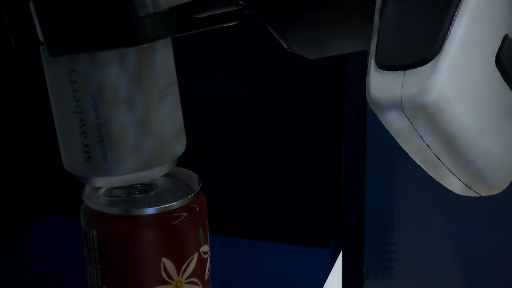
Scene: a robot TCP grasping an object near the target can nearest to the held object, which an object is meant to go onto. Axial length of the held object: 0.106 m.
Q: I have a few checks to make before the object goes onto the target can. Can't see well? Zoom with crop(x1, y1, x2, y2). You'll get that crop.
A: crop(0, 10, 240, 250)
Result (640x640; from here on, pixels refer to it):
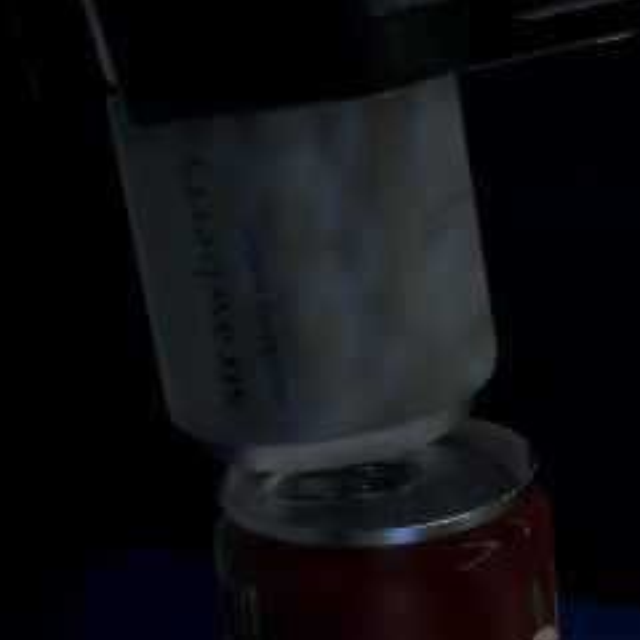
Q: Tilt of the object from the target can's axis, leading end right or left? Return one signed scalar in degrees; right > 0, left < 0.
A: 5
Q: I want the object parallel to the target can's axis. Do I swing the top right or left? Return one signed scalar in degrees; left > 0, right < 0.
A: -5
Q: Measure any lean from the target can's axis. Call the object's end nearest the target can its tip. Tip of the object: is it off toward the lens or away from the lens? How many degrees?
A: Toward the lens, 3°
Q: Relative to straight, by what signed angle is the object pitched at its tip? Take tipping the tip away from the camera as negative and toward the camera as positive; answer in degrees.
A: +3°
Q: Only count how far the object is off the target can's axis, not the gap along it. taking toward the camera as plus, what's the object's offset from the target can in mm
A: -15.0 mm
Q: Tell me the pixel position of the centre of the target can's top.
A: (380, 467)
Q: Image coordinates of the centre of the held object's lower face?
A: (342, 425)
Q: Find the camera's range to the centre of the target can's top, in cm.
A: 38.3 cm
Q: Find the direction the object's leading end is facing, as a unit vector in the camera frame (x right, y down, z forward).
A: [0.12, 0.94, 0.31]
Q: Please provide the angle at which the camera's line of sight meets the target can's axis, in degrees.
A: 68
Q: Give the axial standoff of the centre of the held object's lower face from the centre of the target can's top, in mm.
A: 2.5
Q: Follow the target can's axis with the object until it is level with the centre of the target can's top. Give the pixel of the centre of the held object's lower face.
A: (343, 438)
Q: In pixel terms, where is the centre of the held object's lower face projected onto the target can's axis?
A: (378, 453)
